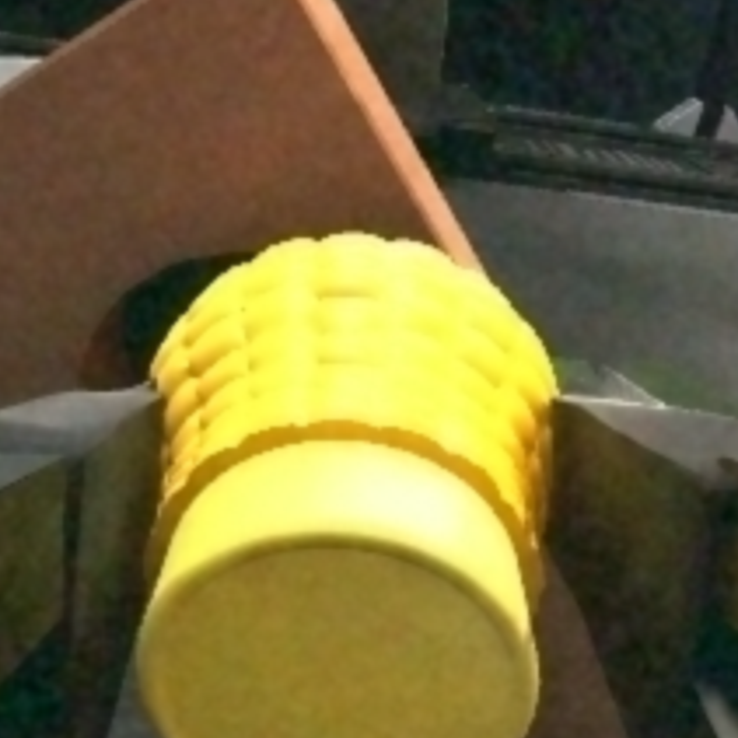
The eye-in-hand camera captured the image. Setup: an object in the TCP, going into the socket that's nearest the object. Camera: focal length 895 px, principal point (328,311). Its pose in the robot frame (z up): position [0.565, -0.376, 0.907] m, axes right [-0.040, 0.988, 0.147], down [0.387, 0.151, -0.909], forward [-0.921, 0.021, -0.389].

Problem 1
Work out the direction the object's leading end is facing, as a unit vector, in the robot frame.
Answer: [-1.00, 0.01, 0.02]

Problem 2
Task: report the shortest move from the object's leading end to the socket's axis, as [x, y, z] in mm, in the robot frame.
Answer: [0.0, -11.2, -10.6]

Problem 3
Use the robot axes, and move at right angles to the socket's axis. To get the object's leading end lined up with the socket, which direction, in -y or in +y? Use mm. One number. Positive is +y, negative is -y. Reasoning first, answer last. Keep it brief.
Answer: Move right ≈ -11.2 mm, along [0.00, 1.00, 0.00]
Move away from the camera ≈ 10.6 mm, along [0.00, 0.00, -1.00]
y: -11.2 × 1.0 + 10.6 × 0.0 = -11.2 mm
Answer: -11.2

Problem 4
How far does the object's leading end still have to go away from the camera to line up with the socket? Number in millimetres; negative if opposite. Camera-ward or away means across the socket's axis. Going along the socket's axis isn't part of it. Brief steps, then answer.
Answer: Leading end at (352,408), socket at (248,415)
Gap along the axis ≈ 13.9 mm
Pushed straight in, it lands at (354,350)
Its miss has a component of 80.3 px towards the camera
Scale that way ≈ 7.57 px/mm
Offset = 80.3 / 7.57 = 10.6 mm
Answer: 10.6

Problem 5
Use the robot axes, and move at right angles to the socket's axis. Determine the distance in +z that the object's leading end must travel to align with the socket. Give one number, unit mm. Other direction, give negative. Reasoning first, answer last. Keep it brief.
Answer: Move right ≈ -11.2 mm, along [0.00, 1.00, 0.00]
Move away from the camera ≈ 10.6 mm, along [0.00, 0.00, -1.00]
z: -11.2 × 0.0 + 10.6 × -1.0 = -10.6 mm
Answer: -10.6

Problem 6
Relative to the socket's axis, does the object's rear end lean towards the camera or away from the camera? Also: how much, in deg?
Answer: away, 1 degree

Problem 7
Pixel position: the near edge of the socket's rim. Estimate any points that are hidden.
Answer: (268,254)

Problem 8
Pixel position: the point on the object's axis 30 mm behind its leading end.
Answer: (339,622)

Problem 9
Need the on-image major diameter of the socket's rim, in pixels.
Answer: 343 px

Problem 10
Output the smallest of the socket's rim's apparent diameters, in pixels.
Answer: 299 px

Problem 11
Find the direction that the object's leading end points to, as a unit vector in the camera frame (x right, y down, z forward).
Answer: [0.06, -0.40, 0.91]

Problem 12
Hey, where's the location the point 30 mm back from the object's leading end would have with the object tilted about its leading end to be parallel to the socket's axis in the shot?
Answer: (346,617)
